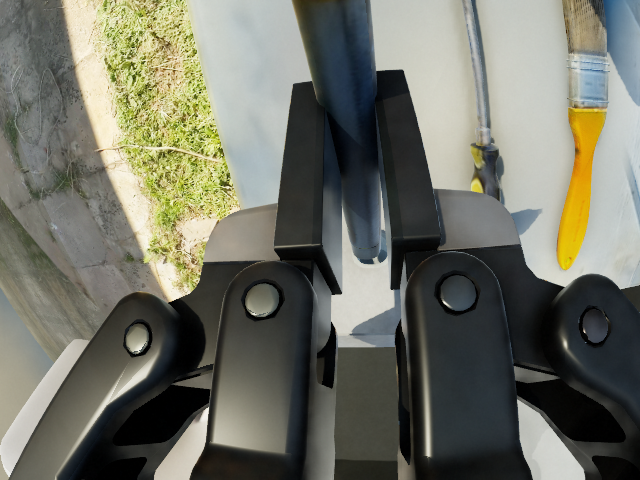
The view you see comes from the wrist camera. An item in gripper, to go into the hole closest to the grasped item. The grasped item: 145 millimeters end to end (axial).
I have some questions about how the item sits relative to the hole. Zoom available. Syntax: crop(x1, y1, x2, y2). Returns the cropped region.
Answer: crop(320, 190, 430, 300)
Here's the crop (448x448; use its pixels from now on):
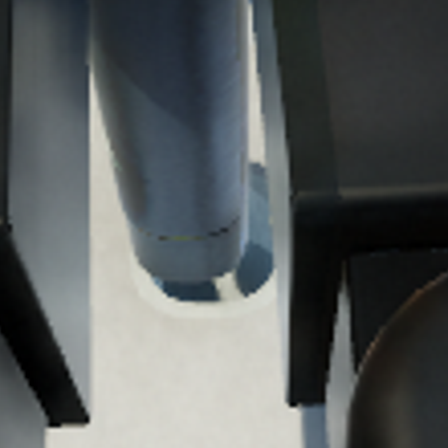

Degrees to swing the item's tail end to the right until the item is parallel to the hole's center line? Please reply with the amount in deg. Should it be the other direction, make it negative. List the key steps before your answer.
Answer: Leading end at (189, 232)
30 mm back along its center line: (171, 70)
If it were straight, that would be at (145, 55)
The difference has a component of 22.2 px to the right
At about 13.82 px/mm, that's 22.2 / 13.82 = 1.6 mm
Its tail end leans asin(1.6 / 30) = 3° that way, so its leading end points to the left
Final answer: -3

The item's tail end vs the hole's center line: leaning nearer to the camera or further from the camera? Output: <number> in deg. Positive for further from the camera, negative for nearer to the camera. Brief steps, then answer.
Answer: If it were straight, the item would be seen about 26° from end-on
It's seen about 23° from end-on
Its tail end leans 26 - 23 = 3° nearer to the camera, so its leading end points further from the camera
Final answer: -3

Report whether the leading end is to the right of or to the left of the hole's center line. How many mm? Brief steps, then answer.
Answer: Leading end at (189, 232), hole at (211, 242)
Gap along the axis ≈ 3.3 mm
Pushed straight in, it lands at (192, 247)
Its miss has a component of 19.1 px to the left
Scale that way ≈ 10.58 px/mm
Offset = 19.1 / 10.58 = 1.8 mm
Final answer: Left, 1.8 mm
